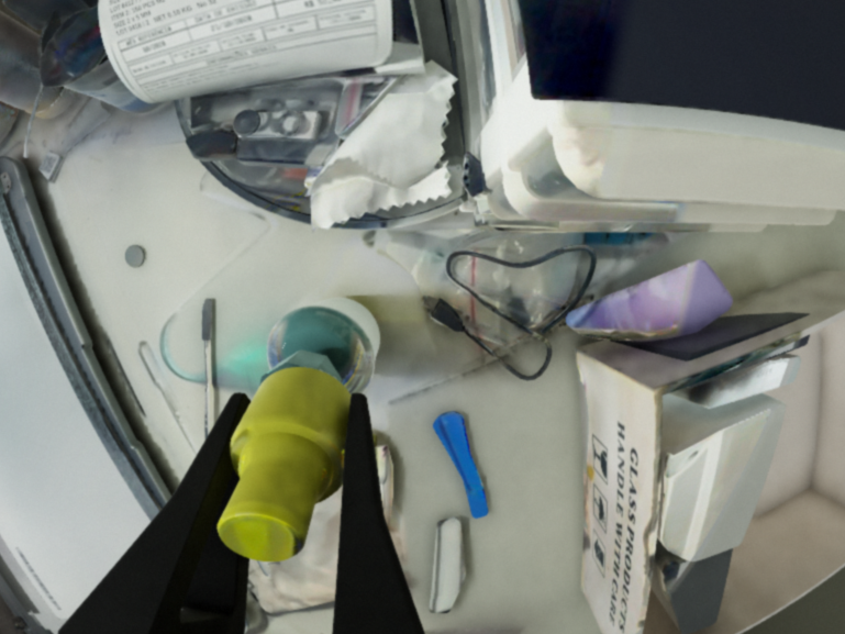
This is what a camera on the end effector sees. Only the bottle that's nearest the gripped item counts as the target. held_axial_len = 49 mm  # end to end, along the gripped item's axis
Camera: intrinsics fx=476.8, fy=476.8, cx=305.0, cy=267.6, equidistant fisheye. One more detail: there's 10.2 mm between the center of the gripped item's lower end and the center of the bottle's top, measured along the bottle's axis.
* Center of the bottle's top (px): [293, 400]
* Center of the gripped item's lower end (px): [305, 411]
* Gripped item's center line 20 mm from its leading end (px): [290, 454]
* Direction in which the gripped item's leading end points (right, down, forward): [0.18, -0.26, 0.95]
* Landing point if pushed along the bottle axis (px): [312, 401]
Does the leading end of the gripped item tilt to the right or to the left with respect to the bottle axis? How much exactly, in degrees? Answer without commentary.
0°
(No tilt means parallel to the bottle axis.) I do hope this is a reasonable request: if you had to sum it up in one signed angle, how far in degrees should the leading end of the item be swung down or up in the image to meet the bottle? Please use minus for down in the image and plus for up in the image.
-15°
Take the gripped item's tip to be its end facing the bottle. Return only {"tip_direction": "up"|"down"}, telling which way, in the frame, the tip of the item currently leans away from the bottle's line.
{"tip_direction": "up"}
